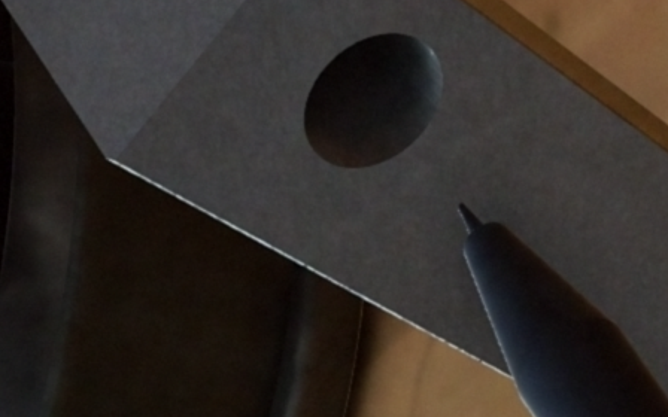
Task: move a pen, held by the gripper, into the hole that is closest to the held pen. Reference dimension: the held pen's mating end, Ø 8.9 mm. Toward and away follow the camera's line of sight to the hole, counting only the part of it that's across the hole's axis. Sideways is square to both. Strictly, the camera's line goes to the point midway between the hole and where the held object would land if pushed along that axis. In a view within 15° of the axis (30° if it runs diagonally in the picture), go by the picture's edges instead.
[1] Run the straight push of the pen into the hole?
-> No. Tilt the pen's back end 5.2 degrees right, pivoting on its leading end. Shift the pen 5.3 mm towards the camera. Then push it straight in.

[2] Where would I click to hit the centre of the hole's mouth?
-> x=374, y=101

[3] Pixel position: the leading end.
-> x=460, y=204

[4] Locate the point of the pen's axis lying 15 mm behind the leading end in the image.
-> x=541, y=322

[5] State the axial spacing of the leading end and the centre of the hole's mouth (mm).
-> 10.5

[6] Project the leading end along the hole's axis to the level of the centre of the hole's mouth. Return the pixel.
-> x=401, y=139

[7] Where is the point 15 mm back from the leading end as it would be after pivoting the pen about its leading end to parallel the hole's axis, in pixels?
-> x=555, y=310
